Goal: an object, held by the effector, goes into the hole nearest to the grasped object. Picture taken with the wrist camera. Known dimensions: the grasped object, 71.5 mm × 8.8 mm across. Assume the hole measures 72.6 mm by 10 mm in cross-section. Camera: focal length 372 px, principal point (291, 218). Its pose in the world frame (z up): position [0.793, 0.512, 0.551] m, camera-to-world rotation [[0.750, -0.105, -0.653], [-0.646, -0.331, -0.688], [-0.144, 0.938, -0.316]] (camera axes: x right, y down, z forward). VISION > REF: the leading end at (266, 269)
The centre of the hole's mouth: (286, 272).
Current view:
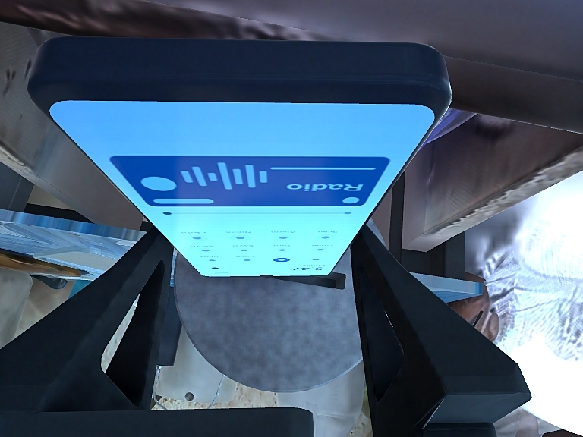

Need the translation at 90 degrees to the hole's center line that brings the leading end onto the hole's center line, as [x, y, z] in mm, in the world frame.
[8.8, -9.6, -2.9]
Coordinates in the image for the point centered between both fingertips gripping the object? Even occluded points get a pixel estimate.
(262, 230)
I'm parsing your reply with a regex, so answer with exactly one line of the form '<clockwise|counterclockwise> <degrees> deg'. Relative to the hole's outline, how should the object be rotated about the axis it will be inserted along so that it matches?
clockwise 9 deg
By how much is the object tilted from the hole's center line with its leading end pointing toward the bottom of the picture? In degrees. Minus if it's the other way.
2
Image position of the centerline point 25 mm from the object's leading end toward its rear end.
(265, 258)
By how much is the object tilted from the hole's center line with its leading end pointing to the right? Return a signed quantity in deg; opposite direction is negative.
5
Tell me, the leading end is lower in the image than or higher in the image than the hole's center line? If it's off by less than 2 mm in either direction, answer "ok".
ok
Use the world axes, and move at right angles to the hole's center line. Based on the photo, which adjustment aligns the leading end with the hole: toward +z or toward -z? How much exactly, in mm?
3 mm -z
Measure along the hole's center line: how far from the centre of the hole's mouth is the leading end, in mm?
Can't tell exactly when looking along the axis: about 6 to 30 mm. A look from the side would help.
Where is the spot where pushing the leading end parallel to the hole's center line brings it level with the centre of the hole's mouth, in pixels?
(264, 273)
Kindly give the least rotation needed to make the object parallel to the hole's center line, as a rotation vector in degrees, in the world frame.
[1, -1, -5]
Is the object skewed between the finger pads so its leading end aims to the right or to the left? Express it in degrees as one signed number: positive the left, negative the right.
0
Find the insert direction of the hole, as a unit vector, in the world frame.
[-0.74, -0.67, 0.00]
